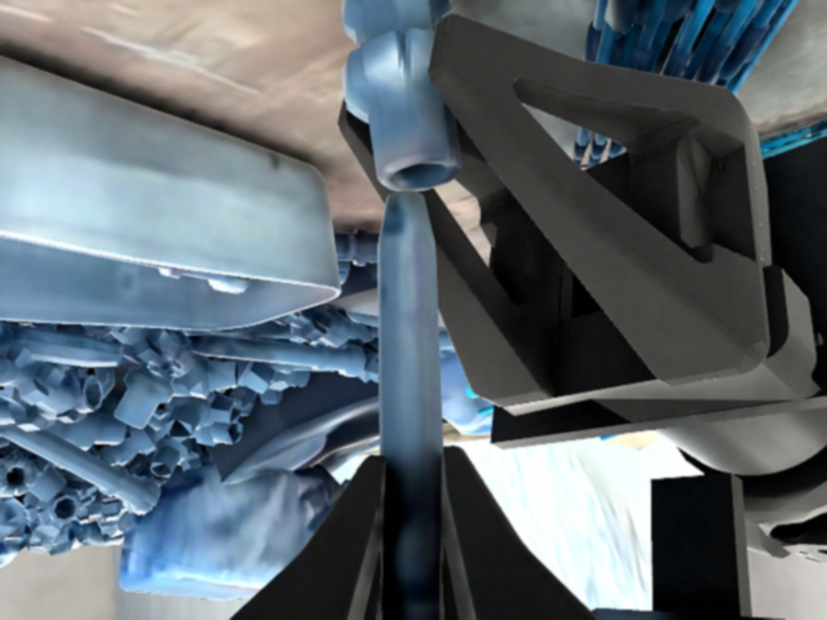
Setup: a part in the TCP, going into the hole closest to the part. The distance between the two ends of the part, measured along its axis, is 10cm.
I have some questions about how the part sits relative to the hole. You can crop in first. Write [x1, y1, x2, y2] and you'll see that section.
[280, 110, 560, 390]
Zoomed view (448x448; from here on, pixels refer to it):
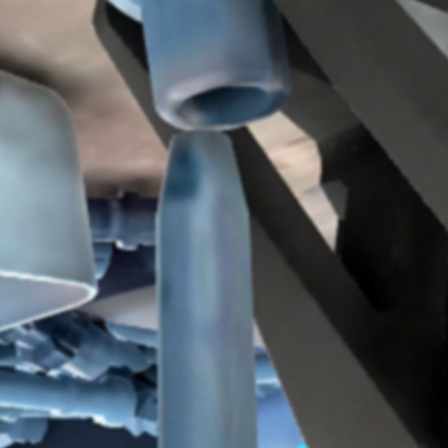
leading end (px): [200, 140]
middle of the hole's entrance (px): [224, 105]
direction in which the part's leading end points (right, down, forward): [-0.03, -0.98, 0.21]
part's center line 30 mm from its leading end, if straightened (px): [238, 400]
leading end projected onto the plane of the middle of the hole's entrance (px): [197, 122]
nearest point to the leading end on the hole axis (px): [227, 124]
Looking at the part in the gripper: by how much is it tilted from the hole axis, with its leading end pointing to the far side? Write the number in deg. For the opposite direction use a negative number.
1
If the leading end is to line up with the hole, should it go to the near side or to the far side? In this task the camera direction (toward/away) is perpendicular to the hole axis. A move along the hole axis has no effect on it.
near side
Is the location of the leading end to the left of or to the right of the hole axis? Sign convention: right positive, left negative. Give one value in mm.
-3.3
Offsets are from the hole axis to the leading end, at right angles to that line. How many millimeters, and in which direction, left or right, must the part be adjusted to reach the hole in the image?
3.3 mm, right
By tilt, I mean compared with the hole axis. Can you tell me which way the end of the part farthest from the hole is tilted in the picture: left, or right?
Left
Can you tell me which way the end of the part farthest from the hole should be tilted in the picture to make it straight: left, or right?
Right
